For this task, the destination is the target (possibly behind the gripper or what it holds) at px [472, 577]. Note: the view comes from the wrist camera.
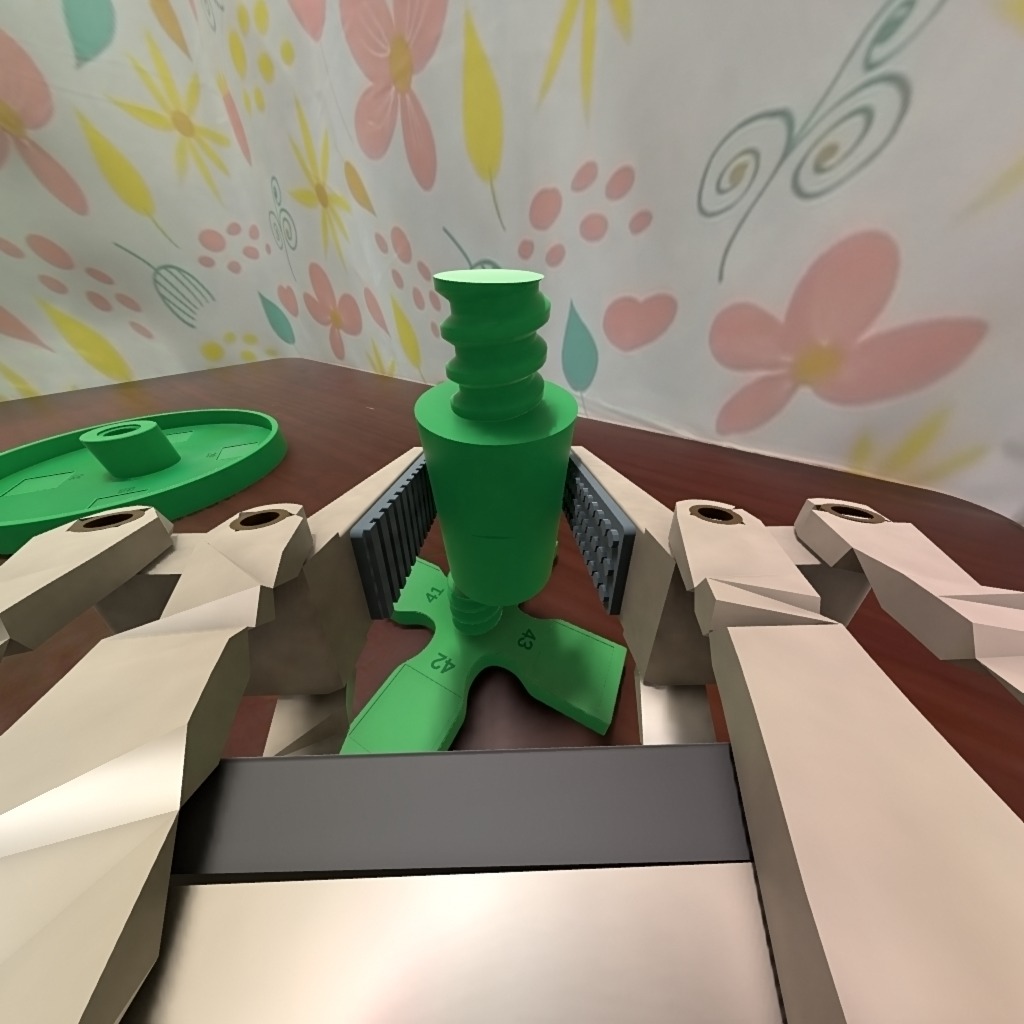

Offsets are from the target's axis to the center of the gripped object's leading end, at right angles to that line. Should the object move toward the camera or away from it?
toward

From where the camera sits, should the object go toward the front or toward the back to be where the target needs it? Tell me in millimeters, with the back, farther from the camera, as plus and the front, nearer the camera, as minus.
-2.0 mm

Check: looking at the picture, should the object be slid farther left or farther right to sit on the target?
Farther left

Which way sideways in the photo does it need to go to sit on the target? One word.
left

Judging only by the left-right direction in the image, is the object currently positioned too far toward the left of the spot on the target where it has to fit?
No

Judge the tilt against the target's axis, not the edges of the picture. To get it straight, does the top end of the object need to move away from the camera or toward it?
Away

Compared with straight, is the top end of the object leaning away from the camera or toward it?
Toward

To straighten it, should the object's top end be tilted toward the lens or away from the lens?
Away from the lens, 6 degrees.
